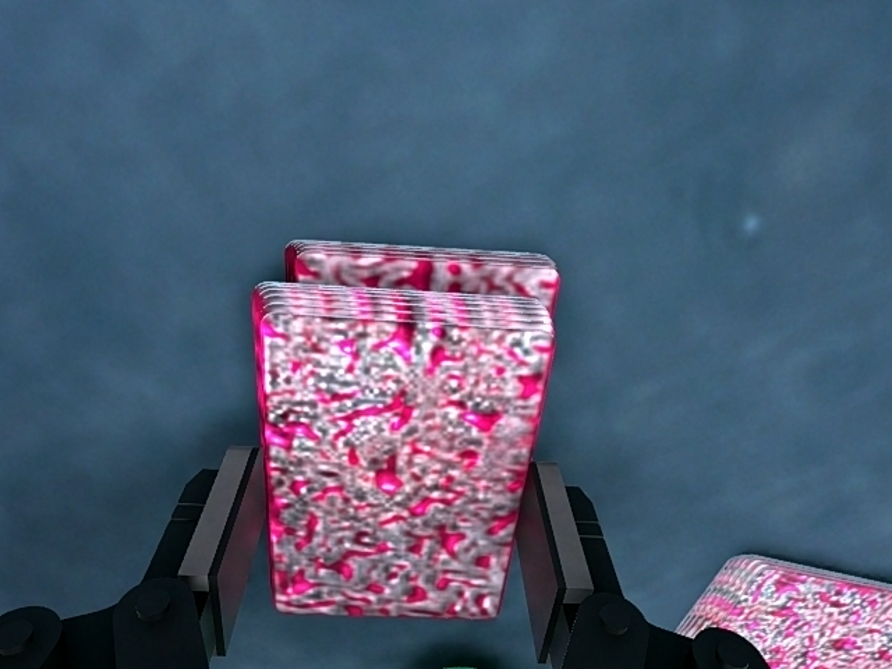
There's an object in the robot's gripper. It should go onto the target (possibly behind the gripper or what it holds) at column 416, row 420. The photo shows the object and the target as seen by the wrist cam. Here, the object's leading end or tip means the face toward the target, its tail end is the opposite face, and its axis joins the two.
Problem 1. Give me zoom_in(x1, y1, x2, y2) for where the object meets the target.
zoom_in(120, 90, 670, 640)
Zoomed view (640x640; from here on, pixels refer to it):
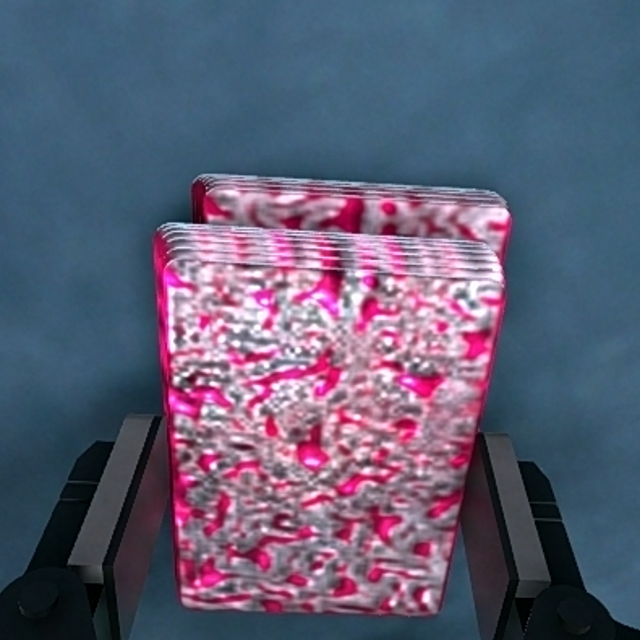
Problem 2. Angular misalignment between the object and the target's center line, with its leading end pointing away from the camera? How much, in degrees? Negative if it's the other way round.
0
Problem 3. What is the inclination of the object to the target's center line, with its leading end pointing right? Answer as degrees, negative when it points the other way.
0
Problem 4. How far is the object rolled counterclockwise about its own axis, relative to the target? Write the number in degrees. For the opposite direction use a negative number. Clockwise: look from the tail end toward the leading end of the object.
0
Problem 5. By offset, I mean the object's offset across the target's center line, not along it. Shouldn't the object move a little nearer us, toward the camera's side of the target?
Yes
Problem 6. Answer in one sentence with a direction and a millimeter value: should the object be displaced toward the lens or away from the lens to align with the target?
It should be displaced 1.0 mm toward the lens.
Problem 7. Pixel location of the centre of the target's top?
x=344, y=384
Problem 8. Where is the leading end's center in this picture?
x=317, y=432
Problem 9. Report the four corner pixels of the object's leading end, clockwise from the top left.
x=153, y=221, x=499, y=242, x=436, y=586, x=176, y=580
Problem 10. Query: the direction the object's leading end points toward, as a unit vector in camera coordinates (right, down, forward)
[-0.04, -0.48, 0.87]
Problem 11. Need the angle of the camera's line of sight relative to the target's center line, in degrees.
37 degrees
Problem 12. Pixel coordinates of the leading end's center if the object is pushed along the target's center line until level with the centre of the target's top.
x=319, y=388
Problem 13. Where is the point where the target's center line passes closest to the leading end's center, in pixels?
x=344, y=428
